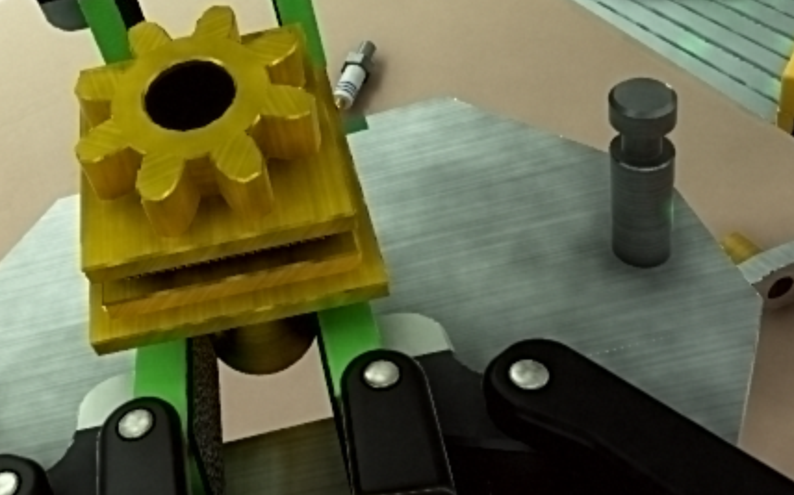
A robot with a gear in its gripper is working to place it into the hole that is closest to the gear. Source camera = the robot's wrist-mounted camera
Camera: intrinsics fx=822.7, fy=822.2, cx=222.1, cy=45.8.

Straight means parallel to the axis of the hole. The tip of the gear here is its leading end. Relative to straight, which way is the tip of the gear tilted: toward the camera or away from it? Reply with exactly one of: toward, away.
away
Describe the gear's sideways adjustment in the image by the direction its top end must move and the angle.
Left, 2.0°
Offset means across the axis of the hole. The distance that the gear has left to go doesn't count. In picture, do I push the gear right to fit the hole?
Yes
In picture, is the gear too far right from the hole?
No
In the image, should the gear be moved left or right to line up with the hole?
Right
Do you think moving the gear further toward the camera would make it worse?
No
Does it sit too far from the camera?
Yes.
